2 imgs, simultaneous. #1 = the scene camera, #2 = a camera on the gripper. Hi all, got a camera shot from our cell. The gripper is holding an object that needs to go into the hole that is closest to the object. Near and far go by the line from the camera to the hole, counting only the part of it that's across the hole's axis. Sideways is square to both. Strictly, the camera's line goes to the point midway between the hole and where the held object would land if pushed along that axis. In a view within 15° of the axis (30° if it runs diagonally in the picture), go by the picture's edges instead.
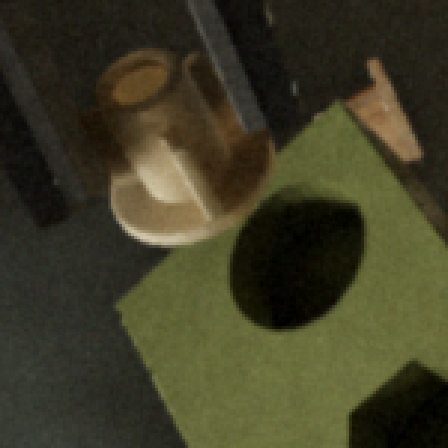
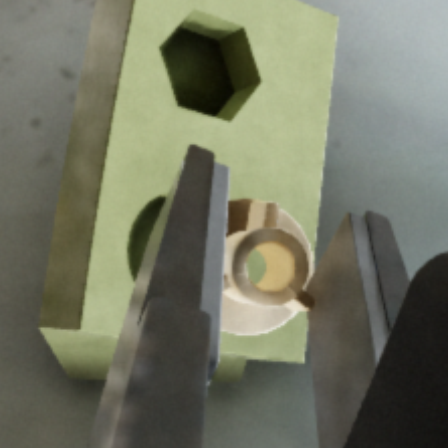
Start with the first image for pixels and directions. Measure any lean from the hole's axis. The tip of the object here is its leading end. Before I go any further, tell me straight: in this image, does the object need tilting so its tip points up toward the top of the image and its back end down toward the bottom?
Yes
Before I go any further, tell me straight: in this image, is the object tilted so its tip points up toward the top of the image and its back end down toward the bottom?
No
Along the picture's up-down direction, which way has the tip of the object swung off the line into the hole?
Downward
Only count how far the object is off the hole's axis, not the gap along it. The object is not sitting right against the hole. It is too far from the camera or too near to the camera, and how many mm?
Too far from the camera, by 3.6 mm.
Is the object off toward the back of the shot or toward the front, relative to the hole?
Toward the back
